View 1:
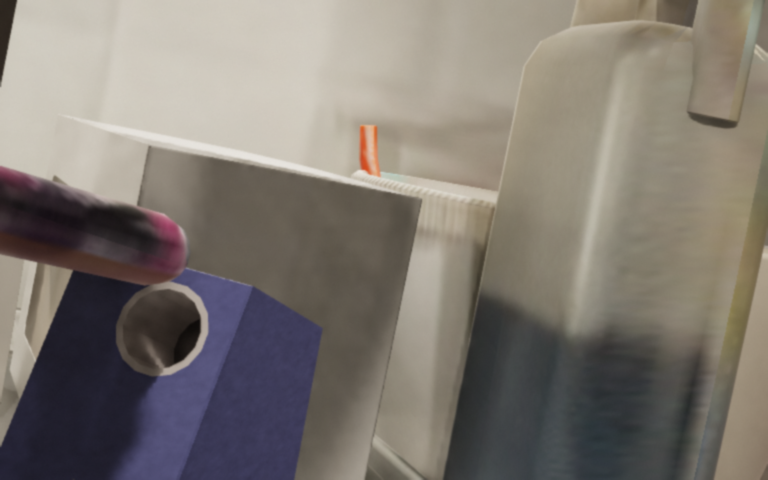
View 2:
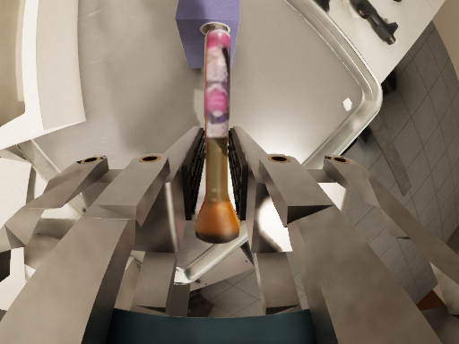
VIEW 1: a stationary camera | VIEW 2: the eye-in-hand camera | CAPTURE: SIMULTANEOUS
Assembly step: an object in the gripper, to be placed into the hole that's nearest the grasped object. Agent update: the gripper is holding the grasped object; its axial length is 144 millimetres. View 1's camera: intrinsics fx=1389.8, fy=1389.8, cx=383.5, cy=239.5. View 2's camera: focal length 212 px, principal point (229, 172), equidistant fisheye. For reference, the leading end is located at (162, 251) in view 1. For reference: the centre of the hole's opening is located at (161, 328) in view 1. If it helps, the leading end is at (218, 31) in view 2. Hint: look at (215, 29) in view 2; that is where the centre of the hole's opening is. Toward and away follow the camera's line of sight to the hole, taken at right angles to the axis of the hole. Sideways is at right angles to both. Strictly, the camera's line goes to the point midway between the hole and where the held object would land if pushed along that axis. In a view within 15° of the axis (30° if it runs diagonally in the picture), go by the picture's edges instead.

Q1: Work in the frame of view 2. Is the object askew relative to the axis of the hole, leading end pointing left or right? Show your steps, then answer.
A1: Leading end at (218, 31)
50 mm back along its center line: (216, 103)
If it were straight, that would be at (214, 100)
The difference has a component of 3.0 px right
At about 1.67 px/mm, that's 3.0 / 1.67 = 1.8 mm
Its rear end leans asin(1.8 / 50) = 2° that way, so its leading end points left
So: Left

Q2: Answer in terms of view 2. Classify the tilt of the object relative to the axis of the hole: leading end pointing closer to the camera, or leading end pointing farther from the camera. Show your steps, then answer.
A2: Leading end at (218, 31)
50 mm back along its center line: (216, 103)
If it were straight, that would be at (214, 100)
The difference has a component of 4.4 px farther from the camera
At about 0.5 px/mm, that's 4.4 / 0.5 = 8.8 mm
Its rear end leans asin(8.8 / 50) = 10° that way, so its leading end points closer to the camera
So: Closer

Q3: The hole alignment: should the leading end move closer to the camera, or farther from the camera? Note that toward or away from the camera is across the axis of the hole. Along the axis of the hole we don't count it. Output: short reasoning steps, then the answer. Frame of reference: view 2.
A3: View 2: leading end at (218, 31), hole at (215, 29)
View 1: leading end at (162, 251), hole at (161, 328)
Let g be the gap along the axis, d the offset away from view 2's camera, and s the offset to the right in view 2
s ≈ 2.2 mm
In view 2 it looks 1.2 mm out along the axis: 0.8 g + 0.61 d = 1.2
In view 1 it looks -13.0 mm across the axis (down is positive): 1.0 d - 0.09 s = -13.0
Solving: g = 11.3 mm, d = -12.8 mm
So: Farther
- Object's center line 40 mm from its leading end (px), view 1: (18, 214)
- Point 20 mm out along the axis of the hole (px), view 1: (100, 297)
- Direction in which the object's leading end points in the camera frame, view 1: [0.45, 0.16, 0.88]
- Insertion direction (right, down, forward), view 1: [0.43, 0.33, 0.84]
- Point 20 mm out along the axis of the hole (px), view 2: (213, 51)
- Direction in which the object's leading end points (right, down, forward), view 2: [0.01, -0.98, -0.19]
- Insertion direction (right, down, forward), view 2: [0.03, -1.00, -0.02]
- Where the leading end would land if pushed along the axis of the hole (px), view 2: (218, 19)
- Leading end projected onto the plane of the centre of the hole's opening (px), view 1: (195, 270)
